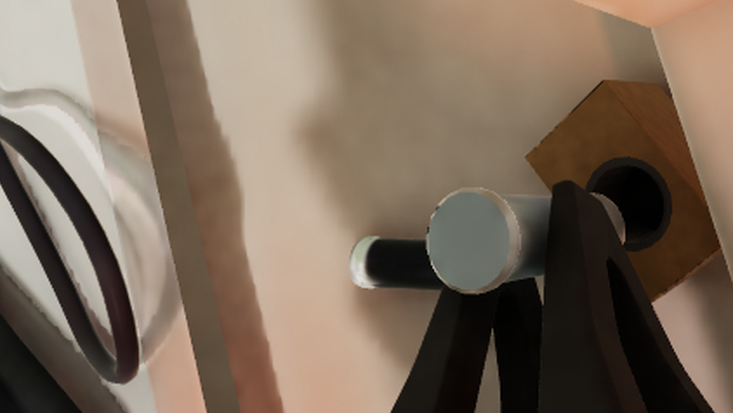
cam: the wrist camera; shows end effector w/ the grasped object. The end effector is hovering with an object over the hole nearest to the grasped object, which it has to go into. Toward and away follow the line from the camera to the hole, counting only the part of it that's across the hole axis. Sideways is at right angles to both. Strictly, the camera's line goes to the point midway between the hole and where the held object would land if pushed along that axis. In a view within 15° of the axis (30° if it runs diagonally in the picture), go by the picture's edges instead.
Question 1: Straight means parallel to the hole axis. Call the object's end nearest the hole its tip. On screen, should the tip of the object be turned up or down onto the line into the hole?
up
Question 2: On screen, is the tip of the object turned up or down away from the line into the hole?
down
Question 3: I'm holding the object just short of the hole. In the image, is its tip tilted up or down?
Down
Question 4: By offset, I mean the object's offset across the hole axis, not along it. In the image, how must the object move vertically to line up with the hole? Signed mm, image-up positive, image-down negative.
+3 mm
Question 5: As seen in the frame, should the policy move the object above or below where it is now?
Above
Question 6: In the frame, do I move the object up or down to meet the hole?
up
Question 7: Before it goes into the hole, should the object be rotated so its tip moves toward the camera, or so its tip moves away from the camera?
It should be rotated so its tip moves toward the camera.
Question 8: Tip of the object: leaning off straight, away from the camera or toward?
Away
